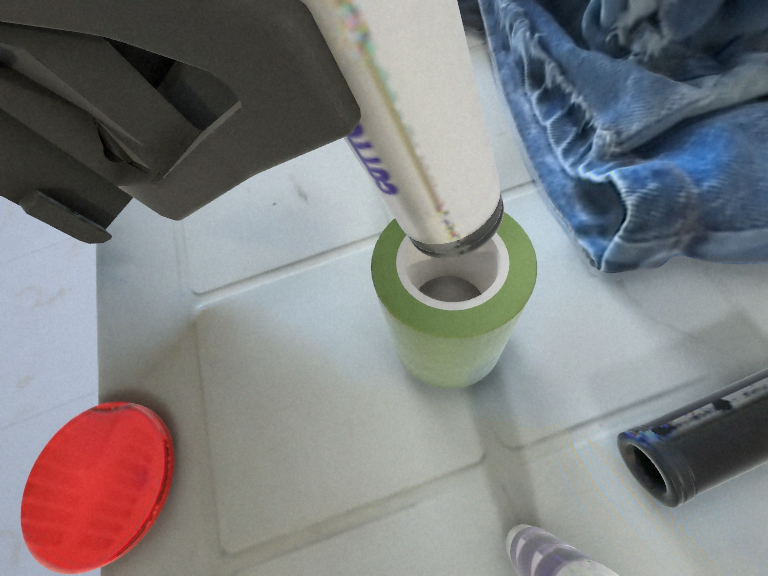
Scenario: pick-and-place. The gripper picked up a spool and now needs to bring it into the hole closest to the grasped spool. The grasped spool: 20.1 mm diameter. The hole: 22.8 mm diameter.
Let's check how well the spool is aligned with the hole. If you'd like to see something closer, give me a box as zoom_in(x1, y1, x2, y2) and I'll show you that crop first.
zoom_in(280, 0, 690, 410)
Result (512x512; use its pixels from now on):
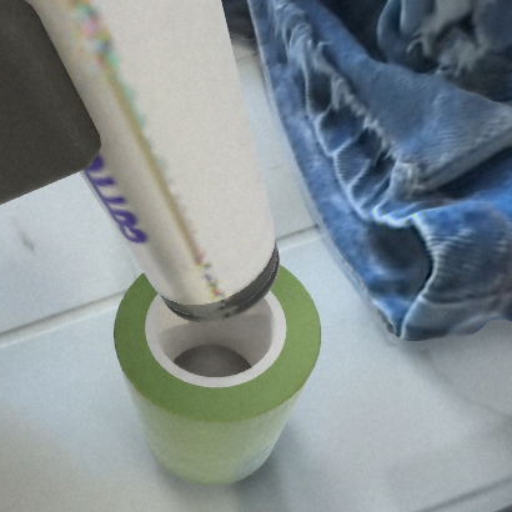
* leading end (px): (217, 272)
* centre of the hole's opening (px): (214, 324)
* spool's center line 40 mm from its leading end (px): (108, 19)
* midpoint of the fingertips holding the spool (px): (135, 7)
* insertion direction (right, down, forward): [0.13, 0.46, 0.88]
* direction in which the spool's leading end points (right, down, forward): [0.41, 0.45, 0.80]
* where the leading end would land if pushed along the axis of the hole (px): (214, 323)
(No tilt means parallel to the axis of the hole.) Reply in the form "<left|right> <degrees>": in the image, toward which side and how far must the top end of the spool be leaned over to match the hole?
right 17
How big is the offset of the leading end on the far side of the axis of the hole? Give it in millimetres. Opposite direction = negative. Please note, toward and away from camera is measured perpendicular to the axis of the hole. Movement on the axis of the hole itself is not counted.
0
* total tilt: 17°
